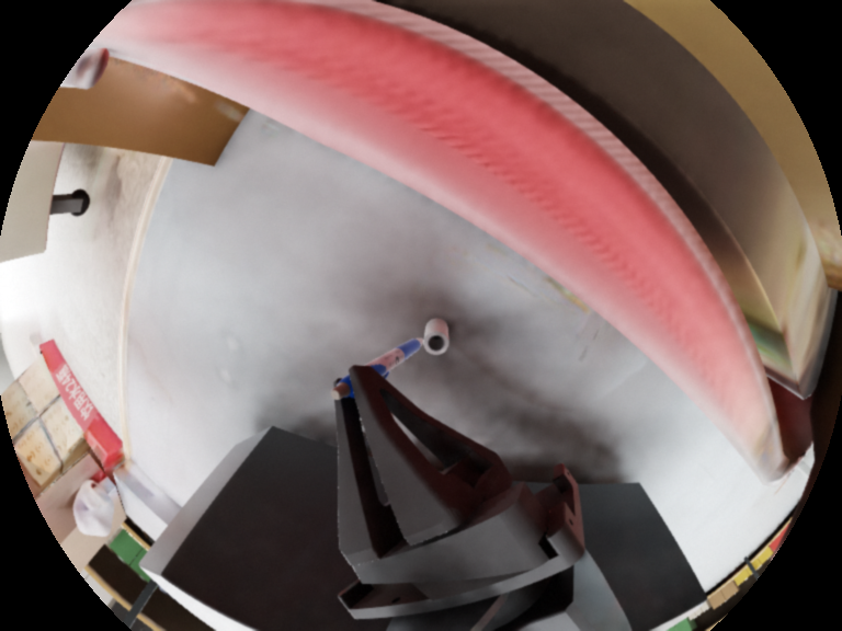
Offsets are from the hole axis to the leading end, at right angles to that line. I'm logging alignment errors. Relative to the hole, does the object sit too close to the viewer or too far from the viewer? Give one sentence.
It sits too close to the viewer.
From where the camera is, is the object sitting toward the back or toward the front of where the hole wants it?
front
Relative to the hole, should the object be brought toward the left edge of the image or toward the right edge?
It should be brought toward the right edge.
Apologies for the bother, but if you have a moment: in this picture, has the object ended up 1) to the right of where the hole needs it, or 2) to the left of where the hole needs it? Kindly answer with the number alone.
2
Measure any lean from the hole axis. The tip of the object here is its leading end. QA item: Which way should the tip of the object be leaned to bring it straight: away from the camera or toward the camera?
The tip should be leaned 9° toward the camera.
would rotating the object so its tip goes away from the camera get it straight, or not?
no
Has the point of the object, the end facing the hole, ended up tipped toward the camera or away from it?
Away from it
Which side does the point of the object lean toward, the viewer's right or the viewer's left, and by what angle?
The viewer's right, 12°
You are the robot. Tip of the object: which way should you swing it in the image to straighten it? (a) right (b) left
b
